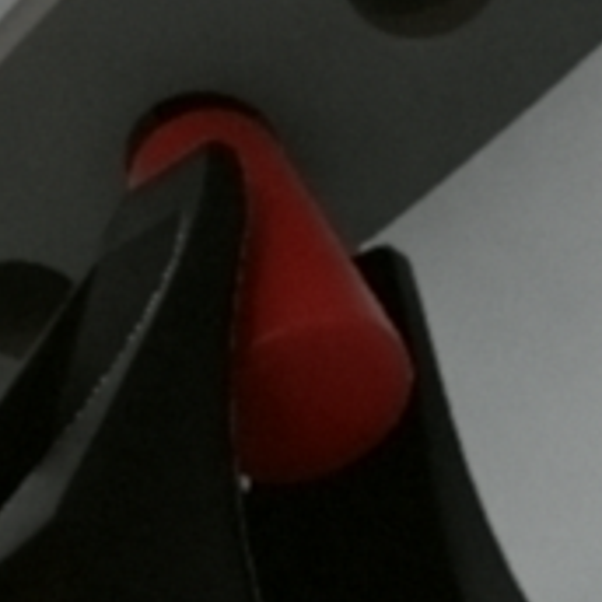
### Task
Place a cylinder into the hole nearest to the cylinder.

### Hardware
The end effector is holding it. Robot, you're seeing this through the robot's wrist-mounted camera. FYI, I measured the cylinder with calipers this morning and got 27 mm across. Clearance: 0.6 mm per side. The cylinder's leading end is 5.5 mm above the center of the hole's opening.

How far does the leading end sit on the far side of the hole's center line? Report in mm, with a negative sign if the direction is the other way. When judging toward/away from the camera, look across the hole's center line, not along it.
0.2

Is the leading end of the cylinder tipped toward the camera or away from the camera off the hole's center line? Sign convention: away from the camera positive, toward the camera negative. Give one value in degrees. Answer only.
5

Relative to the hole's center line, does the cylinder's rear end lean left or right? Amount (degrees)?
right, 13°
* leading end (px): (205, 178)
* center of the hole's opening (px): (203, 160)
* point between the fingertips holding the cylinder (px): (276, 224)
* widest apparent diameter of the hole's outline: 159 px
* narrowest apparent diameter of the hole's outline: 133 px
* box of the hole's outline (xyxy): [124, 90, 282, 224]
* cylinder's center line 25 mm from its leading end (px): (240, 256)
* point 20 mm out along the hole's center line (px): (200, 227)
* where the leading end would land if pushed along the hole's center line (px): (206, 161)
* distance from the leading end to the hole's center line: 0.5 mm
